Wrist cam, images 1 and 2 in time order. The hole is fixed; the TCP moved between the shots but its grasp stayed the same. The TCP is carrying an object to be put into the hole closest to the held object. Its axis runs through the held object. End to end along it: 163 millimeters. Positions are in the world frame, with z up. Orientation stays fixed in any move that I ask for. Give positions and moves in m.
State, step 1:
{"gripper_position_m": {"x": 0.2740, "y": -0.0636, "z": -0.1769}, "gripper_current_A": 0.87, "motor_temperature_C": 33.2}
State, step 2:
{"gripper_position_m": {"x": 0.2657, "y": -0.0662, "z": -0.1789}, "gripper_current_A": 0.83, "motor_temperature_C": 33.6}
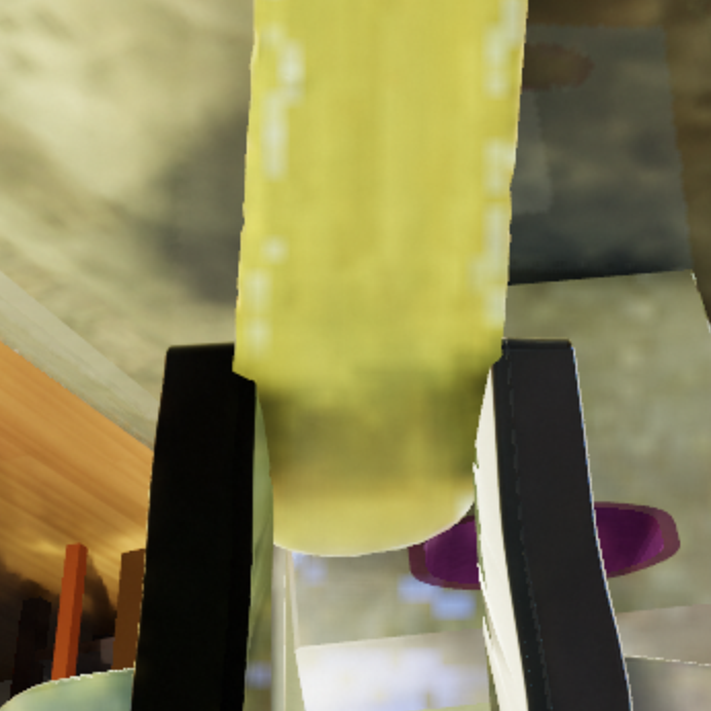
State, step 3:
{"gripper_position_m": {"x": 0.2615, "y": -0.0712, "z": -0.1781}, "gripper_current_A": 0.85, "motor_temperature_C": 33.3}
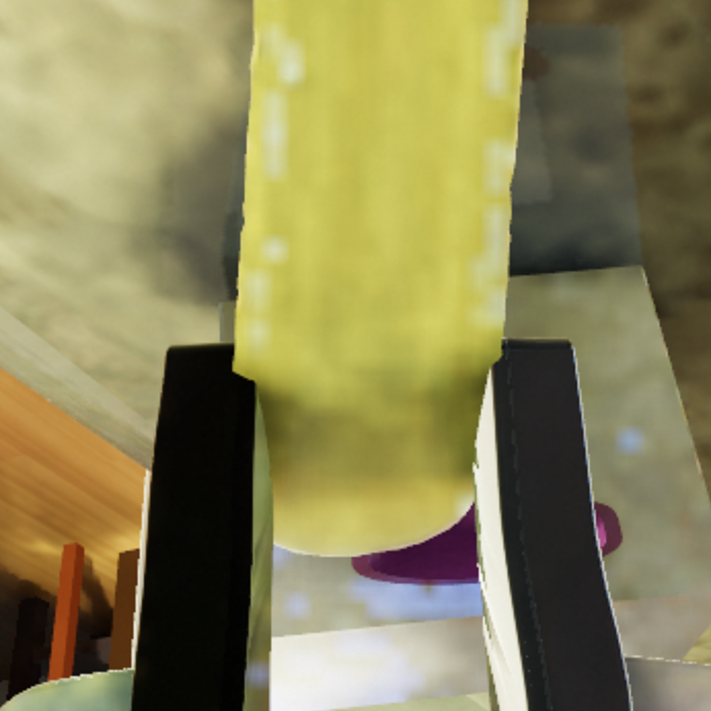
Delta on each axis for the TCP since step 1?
{"x": -0.0125, "y": -0.0076, "z": -0.0012}
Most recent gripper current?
0.85 A
